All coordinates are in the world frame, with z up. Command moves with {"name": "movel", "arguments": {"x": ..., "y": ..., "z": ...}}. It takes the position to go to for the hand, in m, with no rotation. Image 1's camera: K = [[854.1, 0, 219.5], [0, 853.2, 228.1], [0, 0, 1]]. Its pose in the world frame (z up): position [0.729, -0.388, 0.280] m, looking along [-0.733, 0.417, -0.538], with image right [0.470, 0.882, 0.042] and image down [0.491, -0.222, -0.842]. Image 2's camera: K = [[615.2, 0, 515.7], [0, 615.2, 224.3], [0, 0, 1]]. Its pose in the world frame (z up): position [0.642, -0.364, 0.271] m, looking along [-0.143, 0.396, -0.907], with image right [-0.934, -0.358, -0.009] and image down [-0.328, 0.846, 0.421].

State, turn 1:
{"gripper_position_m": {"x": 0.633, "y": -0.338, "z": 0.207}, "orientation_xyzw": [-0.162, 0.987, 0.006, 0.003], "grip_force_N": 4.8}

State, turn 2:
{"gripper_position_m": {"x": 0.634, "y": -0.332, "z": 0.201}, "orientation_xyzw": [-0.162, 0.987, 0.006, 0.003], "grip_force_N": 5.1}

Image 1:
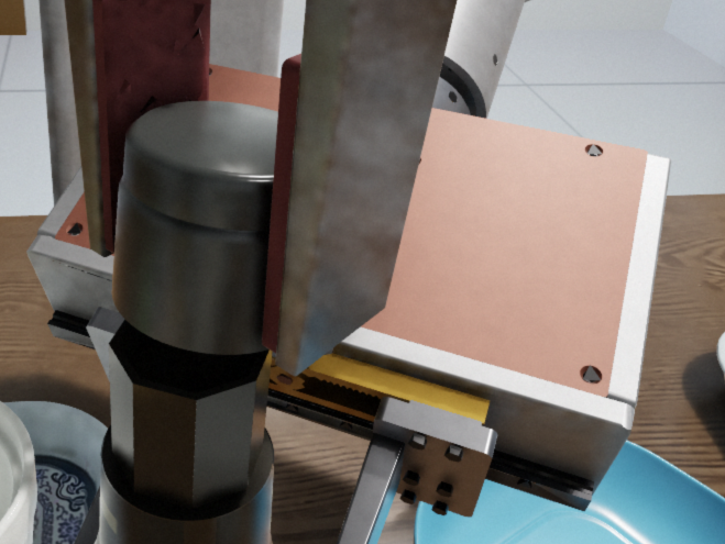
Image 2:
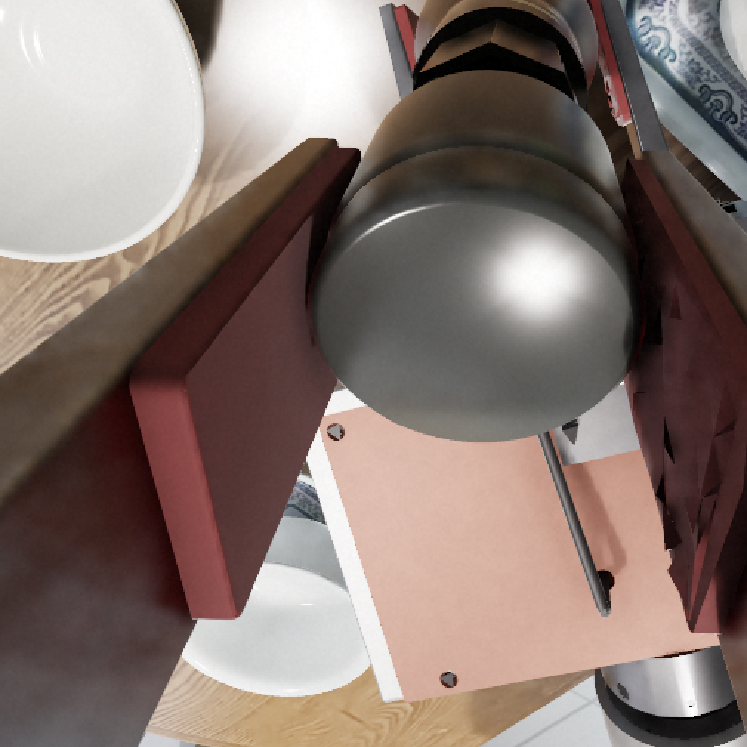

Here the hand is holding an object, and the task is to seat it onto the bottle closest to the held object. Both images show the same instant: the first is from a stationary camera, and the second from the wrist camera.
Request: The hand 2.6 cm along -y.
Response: {"name": "movel", "arguments": {"x": 0.634, "y": -0.358, "z": 0.201}}
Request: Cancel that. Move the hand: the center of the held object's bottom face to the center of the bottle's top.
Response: {"name": "movel", "arguments": {"x": 0.635, "y": -0.336, "z": 0.194}}
